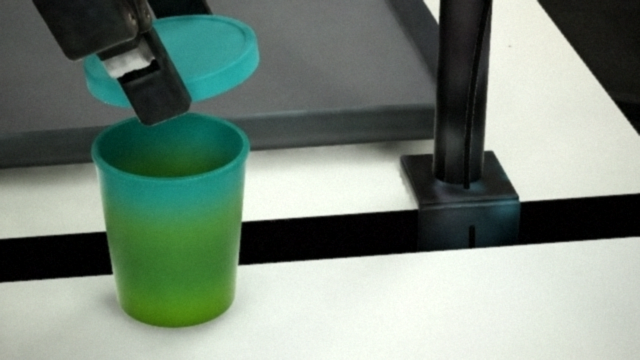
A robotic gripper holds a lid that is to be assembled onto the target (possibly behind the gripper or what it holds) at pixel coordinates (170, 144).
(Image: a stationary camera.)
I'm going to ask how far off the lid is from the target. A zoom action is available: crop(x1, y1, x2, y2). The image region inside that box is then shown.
crop(70, 0, 360, 290)
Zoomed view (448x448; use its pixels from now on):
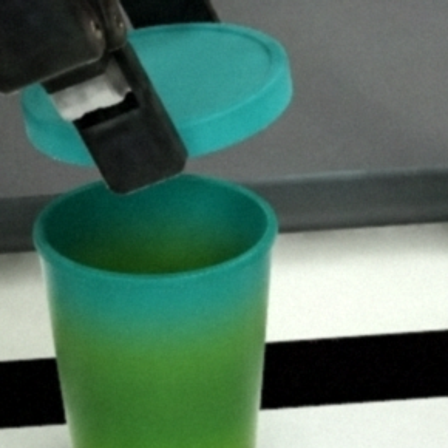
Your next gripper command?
Swing the lid's top 8 degrees to the right, pivoting on its leading end. Shift the lid 2.3 mm to the left and 4.1 mm nearer to the camera. Then guide it straight on.
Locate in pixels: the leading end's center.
(159, 108)
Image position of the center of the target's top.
(155, 222)
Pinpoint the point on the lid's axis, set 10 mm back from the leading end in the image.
(153, 74)
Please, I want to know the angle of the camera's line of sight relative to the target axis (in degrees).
64 degrees
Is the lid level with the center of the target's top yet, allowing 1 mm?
No
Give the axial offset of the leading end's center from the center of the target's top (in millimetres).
32.2 mm
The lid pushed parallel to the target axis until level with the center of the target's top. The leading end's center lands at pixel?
(163, 215)
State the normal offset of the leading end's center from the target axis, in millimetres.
4.7 mm
